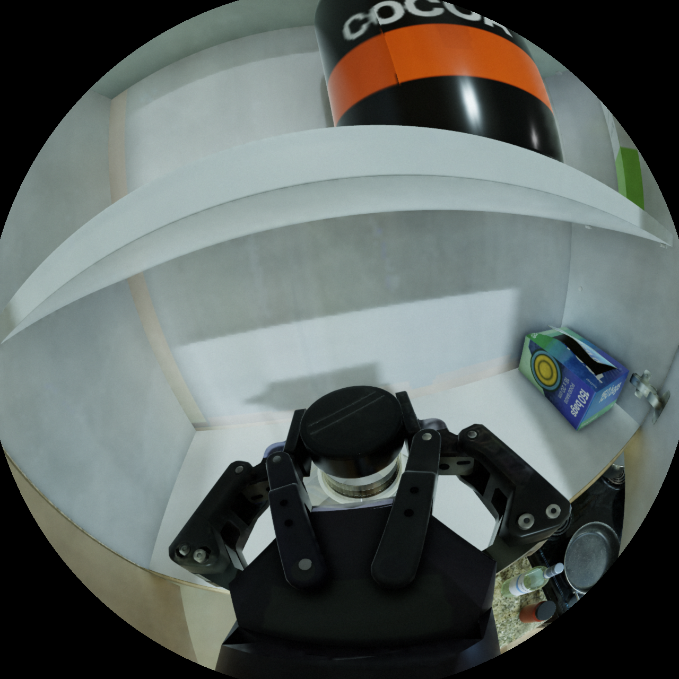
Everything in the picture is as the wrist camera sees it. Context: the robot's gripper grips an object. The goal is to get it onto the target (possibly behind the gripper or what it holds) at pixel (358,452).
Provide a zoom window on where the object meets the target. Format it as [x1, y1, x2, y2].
[290, 350, 450, 510]
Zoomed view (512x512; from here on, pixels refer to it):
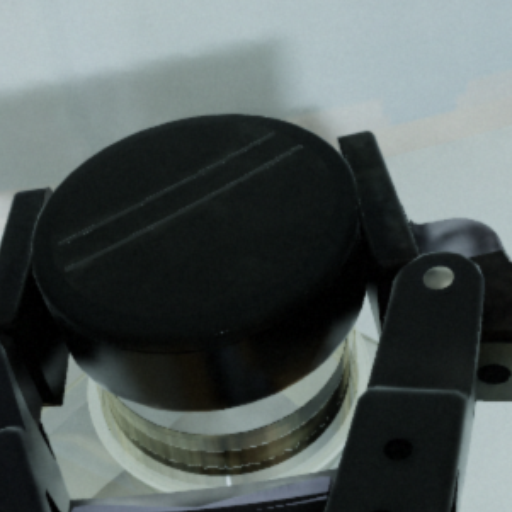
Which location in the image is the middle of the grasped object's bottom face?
[211, 287]
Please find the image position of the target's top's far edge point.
[205, 235]
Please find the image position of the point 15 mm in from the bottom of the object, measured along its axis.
[195, 227]
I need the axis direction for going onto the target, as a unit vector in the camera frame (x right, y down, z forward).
[0.15, 0.89, 0.43]
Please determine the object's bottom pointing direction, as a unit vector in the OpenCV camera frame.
[0.22, 0.90, 0.38]
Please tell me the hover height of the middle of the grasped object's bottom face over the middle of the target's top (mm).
9 mm
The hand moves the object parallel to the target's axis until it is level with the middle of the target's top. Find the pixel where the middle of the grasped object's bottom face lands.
[216, 318]
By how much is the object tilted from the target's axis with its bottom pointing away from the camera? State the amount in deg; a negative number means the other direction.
-3
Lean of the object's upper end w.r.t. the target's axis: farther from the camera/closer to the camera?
farther
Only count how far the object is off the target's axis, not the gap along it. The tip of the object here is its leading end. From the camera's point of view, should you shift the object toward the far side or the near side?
The near side
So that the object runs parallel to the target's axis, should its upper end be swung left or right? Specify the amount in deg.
right, 4°
